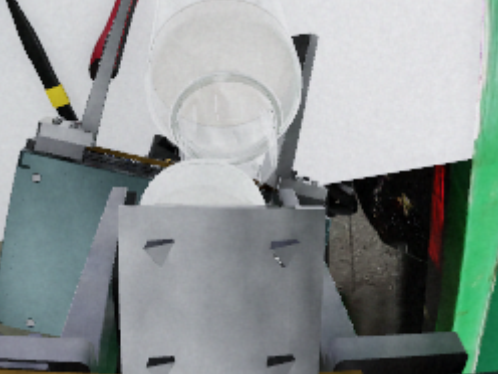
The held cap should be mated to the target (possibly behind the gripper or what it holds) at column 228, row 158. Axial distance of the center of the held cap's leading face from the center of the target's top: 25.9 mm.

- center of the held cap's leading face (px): x=202, y=216
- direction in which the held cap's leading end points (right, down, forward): [-0.07, -0.46, 0.89]
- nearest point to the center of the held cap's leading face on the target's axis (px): x=232, y=210
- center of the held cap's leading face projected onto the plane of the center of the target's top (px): x=201, y=164
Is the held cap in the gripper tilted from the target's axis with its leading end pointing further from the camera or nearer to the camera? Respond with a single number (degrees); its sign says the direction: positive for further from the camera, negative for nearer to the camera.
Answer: 13
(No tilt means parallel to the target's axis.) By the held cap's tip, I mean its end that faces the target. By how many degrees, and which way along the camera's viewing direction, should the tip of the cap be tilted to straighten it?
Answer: 13° toward the camera
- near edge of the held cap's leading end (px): x=198, y=157
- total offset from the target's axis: 9.5 mm
